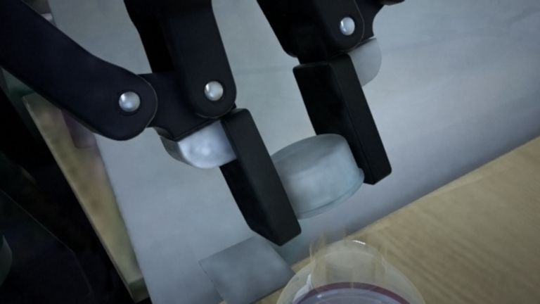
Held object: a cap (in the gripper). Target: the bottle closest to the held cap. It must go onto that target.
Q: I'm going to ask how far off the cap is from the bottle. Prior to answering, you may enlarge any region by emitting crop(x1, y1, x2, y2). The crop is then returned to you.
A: crop(220, 54, 470, 304)
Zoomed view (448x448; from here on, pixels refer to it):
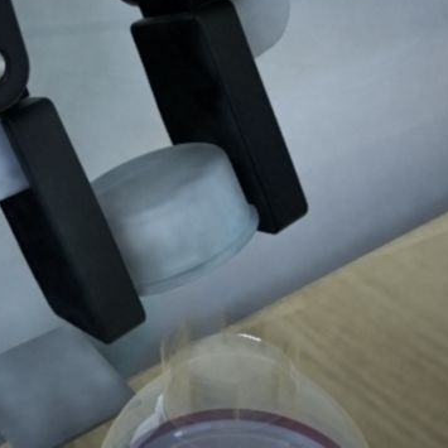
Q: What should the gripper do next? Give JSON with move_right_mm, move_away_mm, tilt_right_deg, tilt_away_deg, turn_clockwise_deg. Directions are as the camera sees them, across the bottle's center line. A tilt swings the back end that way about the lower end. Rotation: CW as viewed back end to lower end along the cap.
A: {"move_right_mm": 8.8, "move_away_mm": 8.8, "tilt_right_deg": 17, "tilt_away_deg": -13, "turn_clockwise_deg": 0}
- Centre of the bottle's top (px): (229, 345)
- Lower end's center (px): (171, 247)
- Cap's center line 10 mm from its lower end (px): (148, 192)
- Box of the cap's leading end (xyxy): [87, 201, 259, 299]
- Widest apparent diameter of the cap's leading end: 184 px
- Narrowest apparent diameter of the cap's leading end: 73 px
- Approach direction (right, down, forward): [0.11, 0.84, 0.54]
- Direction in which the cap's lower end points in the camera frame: [0.39, 0.87, 0.29]
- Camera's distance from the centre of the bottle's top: 17.2 cm
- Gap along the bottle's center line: 30 mm
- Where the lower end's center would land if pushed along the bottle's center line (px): (182, 382)
